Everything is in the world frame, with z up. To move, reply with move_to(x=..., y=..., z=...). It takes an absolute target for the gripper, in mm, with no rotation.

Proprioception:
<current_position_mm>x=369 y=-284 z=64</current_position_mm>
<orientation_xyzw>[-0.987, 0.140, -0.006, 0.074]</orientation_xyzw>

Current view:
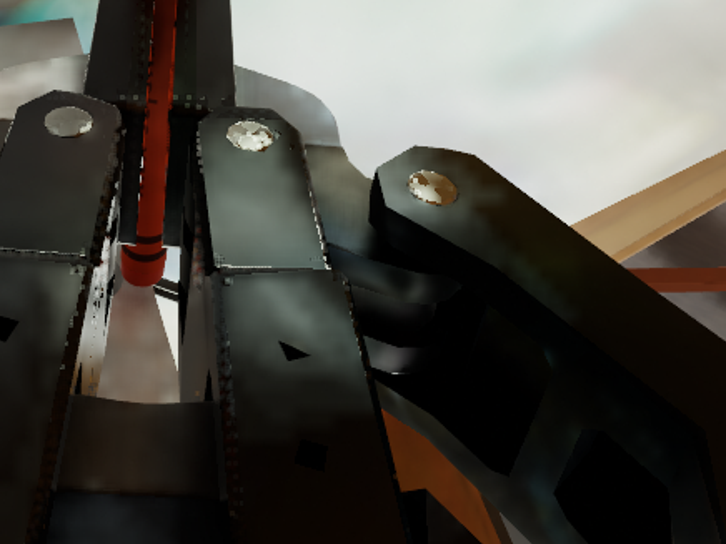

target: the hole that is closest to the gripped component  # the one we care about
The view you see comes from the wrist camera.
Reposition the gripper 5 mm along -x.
move_to(x=364, y=-284, z=64)
